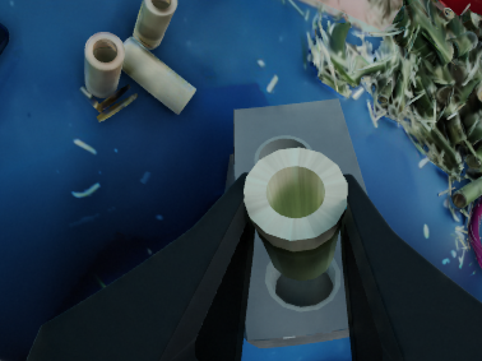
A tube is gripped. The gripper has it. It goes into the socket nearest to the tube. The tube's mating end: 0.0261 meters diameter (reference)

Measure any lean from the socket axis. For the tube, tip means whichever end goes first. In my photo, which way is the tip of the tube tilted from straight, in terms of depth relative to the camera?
Away from the camera
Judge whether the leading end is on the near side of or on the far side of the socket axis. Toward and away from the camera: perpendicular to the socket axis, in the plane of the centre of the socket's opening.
Far side
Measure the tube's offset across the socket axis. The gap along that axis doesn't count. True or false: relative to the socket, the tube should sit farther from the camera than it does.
False
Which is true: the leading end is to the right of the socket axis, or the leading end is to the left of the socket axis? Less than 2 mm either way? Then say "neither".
neither
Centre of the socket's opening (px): (302, 277)
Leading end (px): (301, 251)
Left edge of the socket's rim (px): (269, 279)
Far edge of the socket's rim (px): (299, 248)
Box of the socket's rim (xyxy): [269, 248, 335, 306]
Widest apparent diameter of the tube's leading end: 64 px
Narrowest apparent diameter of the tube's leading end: 57 px
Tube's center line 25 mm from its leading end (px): (299, 234)
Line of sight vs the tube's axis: 14°
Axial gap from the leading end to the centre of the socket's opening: 34 mm
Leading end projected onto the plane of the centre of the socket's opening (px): (303, 273)
